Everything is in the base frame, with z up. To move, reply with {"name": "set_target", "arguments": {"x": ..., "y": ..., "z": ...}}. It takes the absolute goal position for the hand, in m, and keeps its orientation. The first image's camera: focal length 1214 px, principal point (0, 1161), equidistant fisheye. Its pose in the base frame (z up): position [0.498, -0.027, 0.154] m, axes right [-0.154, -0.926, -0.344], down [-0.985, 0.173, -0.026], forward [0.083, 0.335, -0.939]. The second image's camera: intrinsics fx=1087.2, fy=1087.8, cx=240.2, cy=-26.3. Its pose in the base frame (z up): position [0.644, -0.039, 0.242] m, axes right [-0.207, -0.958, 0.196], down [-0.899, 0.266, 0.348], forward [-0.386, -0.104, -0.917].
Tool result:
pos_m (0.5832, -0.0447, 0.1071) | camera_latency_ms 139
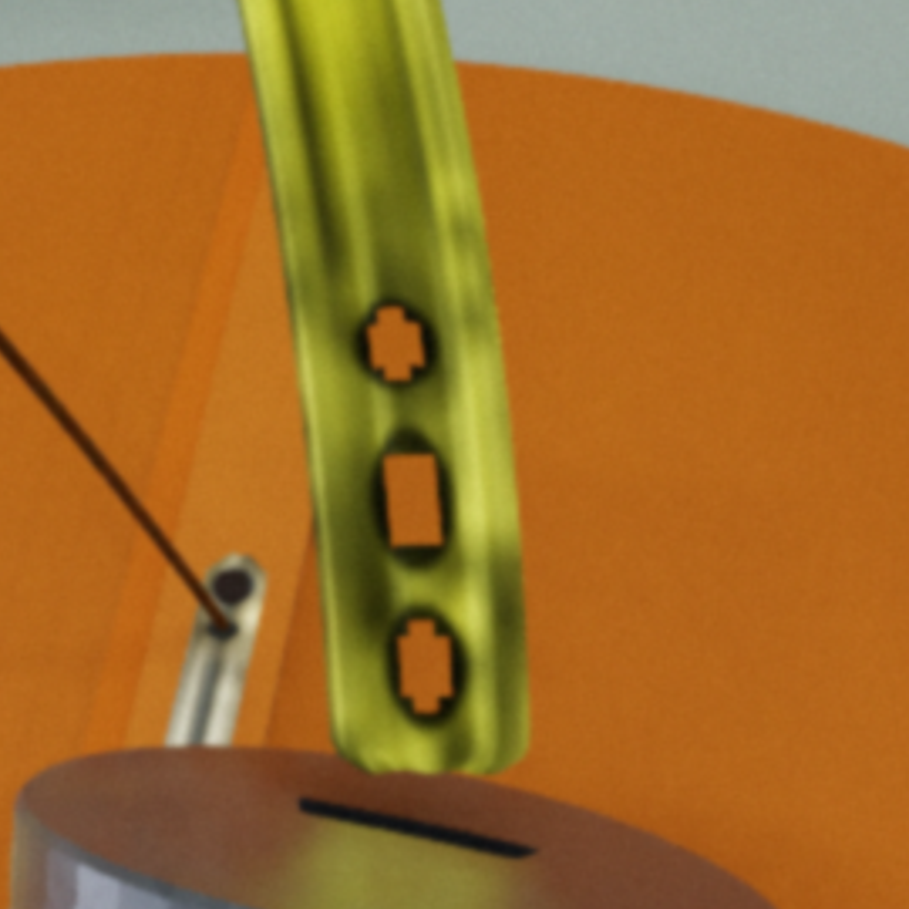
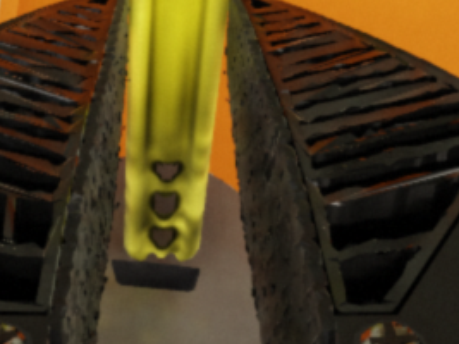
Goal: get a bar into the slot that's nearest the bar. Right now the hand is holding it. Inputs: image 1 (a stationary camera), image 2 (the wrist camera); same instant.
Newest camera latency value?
139 ms

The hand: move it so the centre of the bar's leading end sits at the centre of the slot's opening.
{"name": "set_target", "arguments": {"x": 0.5796, "y": -0.0428, "z": 0.1073}}
